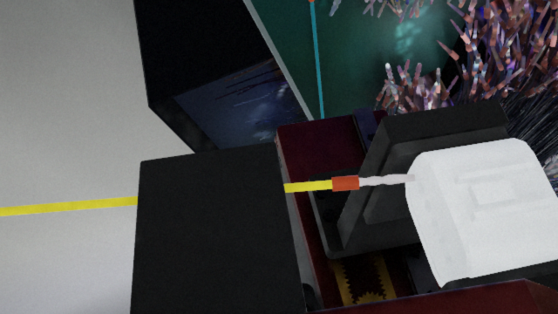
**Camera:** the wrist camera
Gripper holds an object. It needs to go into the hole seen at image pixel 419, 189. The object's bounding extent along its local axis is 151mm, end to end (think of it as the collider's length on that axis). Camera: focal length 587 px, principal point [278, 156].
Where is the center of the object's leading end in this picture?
[414, 177]
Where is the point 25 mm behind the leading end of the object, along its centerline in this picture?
[298, 187]
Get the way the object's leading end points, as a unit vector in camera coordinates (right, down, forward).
[1.00, -0.08, -0.03]
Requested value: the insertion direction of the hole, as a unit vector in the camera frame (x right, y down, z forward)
[0.97, -0.15, 0.18]
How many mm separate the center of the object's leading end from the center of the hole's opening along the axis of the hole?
1.5 mm
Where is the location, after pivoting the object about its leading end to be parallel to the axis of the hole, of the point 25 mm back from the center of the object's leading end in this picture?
[301, 196]
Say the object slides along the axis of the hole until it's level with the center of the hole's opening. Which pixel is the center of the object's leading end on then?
[420, 176]
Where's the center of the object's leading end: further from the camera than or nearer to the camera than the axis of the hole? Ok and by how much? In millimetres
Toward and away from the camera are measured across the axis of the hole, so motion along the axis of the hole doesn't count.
Nearer, 1.8 mm
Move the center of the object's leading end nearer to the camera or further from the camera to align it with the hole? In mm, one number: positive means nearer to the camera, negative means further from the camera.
-1.8
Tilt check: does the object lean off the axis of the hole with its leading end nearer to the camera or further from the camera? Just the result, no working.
Nearer
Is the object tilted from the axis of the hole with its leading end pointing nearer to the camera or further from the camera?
Nearer
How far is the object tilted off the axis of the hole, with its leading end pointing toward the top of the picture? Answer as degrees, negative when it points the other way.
-5
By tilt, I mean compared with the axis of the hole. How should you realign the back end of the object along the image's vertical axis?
Tilt it down
